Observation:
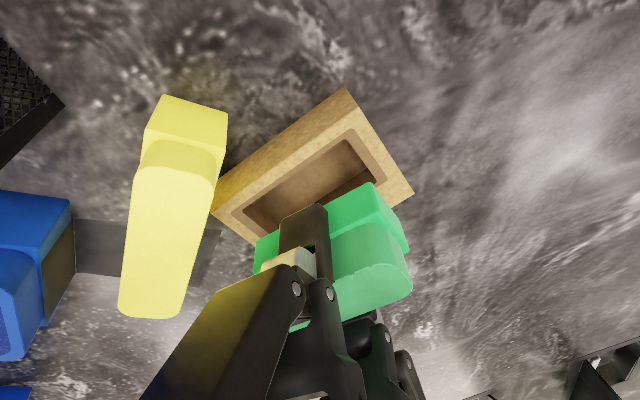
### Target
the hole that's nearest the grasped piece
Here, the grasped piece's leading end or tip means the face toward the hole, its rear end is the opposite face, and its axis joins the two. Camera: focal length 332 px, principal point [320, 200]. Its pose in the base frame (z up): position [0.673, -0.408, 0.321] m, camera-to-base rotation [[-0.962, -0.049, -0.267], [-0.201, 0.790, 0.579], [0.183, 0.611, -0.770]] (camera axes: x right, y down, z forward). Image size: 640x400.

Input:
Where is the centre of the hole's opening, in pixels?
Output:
[310, 196]
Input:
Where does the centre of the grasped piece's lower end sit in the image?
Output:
[326, 231]
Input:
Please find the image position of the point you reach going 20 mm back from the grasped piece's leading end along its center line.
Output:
[331, 265]
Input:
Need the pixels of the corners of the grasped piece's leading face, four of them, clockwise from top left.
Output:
[254, 241], [370, 180], [400, 221], [293, 271]
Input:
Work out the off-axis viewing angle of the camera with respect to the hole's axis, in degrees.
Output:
39°
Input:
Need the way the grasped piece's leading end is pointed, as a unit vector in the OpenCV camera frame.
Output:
[-0.08, -0.68, 0.73]
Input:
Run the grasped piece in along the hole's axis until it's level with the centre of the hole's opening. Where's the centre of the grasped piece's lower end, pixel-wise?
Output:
[317, 199]
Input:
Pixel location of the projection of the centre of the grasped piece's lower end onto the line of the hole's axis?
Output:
[318, 228]
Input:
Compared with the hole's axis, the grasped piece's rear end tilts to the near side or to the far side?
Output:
Far side
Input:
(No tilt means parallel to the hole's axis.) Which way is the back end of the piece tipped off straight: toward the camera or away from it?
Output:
The back end is tipped away from the camera.
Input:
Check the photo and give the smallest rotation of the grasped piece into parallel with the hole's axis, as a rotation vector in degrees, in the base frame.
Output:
[6, -5, 0]
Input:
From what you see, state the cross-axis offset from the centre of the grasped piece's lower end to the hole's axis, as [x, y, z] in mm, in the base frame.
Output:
[4.4, -1.9, 0.0]
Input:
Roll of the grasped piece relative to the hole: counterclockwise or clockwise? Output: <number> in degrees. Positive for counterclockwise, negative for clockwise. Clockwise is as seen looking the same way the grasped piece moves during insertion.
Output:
0
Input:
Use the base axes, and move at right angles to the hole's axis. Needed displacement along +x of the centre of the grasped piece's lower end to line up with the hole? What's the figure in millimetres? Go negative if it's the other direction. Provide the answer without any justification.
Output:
4
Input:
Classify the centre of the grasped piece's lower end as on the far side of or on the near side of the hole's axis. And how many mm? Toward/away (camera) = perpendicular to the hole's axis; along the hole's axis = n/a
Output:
Far side, 3 mm
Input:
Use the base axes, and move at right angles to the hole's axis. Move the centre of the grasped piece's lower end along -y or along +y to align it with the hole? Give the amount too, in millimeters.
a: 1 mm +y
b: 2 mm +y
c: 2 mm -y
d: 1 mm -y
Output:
c
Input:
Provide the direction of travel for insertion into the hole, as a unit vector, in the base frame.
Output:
[0.00, 0.00, -1.00]
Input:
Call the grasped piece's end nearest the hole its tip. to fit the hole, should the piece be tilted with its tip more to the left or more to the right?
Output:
left
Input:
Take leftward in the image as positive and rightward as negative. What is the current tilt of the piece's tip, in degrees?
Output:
-7°
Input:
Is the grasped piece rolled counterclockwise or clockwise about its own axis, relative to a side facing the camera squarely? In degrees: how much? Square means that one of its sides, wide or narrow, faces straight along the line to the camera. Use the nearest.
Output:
Counterclockwise, 28°
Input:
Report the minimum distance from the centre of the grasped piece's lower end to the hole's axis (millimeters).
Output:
5 mm
